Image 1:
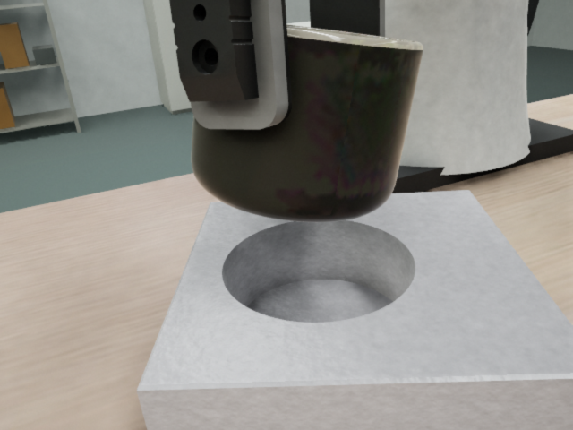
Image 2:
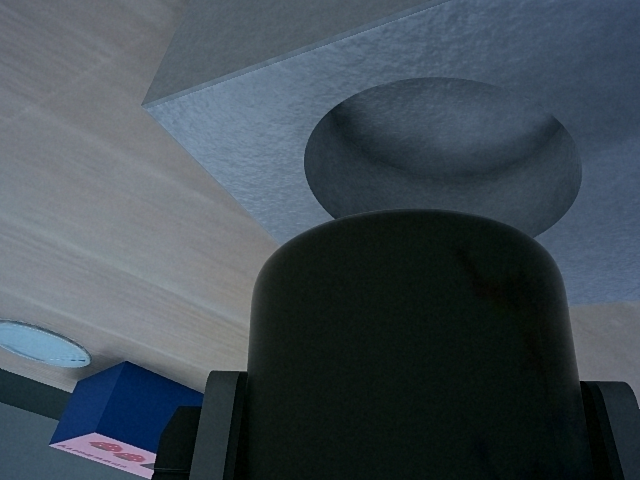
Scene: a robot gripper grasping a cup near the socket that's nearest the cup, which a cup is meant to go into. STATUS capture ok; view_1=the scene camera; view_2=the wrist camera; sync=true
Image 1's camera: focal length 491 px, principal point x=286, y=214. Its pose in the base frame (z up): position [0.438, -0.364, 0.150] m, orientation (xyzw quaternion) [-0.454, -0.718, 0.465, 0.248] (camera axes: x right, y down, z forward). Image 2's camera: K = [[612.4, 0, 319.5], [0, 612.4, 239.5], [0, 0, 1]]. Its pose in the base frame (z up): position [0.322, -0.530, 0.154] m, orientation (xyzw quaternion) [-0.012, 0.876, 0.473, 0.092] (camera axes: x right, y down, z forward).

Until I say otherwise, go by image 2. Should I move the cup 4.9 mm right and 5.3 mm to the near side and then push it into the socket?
Not yet. That move goes the wrong way. Tilt the cup's back end 8° left and 7° to the near side, pivoting on its leading end. Shift the cup 4.9 mm right and 5.3 mm to the far side. Then guide it straight in.
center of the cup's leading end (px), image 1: x=290, y=190
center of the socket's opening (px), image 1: x=317, y=261
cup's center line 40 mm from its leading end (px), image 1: x=308, y=46
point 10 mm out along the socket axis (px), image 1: x=316, y=234
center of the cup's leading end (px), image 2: x=403, y=267
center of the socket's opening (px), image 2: x=436, y=182
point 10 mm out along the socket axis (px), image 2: x=433, y=218
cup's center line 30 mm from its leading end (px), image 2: x=411, y=427
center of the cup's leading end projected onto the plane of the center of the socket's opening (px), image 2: x=415, y=165
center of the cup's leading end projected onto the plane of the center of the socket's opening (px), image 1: x=295, y=266
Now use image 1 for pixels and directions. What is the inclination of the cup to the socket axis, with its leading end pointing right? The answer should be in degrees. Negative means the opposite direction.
-10
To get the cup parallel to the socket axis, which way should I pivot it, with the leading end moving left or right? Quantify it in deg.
right, 10°
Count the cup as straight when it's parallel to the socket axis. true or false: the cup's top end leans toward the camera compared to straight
false
